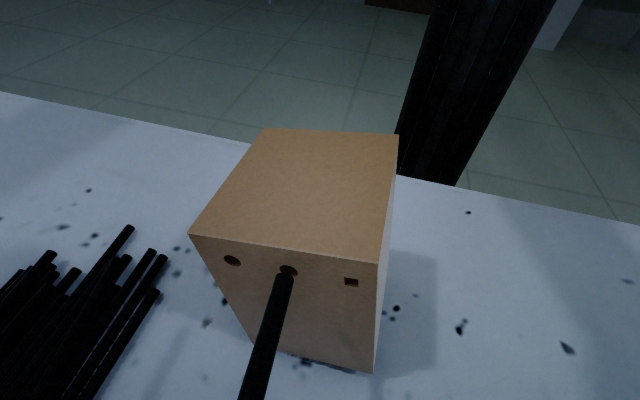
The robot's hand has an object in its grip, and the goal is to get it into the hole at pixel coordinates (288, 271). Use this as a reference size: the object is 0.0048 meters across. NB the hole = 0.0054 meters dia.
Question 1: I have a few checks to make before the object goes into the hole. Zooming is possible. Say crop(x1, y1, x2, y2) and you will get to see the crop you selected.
crop(190, 190, 400, 400)
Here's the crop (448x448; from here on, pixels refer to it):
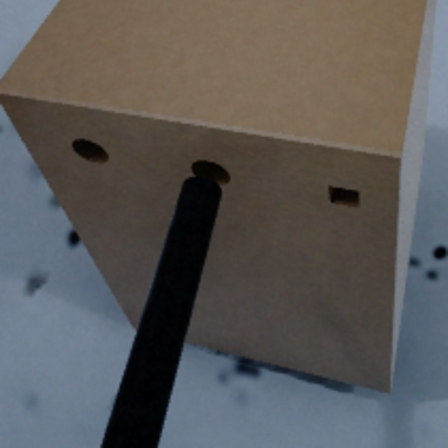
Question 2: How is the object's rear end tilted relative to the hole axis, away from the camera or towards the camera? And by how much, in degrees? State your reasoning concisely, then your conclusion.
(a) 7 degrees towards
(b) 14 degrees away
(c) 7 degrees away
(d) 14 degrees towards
If it were straight, the object would be seen about 62° from end-on
It's seen about 55° from end-on
Its rear end leans 62 - 55 = 7° towards the camera, so its leading end points away from the camera
Answer: a
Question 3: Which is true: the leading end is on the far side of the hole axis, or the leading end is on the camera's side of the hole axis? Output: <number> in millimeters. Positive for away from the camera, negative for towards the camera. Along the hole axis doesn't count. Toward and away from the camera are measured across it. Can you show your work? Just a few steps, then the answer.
Leading end at (202, 189), hole at (210, 173)
Gap along the axis ≈ 6.3 mm
Pushed straight in, it lands at (219, 146)
Its miss has a component of 28.2 px towards the camera
Scale that way ≈ 4.1 px/mm
Offset = 28.2 / 4.1 = 6.9 mm
Answer: -6.9
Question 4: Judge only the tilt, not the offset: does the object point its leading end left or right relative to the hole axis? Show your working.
Leading end at (202, 189)
20 mm back along its center line: (153, 363)
If it were straight, that would be at (131, 365)
The difference has a component of 18.6 px right
At about 10.48 px/mm, that's 18.6 / 10.48 = 1.8 mm
Its rear end leans asin(1.8 / 20) = 5° that way, so its leading end points left
Answer: Left
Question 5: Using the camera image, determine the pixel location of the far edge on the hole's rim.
(206, 182)
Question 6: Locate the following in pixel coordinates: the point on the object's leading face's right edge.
(221, 195)
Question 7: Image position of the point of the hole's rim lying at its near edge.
(214, 162)
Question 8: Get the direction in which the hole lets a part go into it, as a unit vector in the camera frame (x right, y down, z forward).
[0.26, -0.68, 0.69]
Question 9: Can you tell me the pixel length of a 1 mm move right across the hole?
7.6
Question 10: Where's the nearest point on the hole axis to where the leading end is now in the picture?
(193, 215)
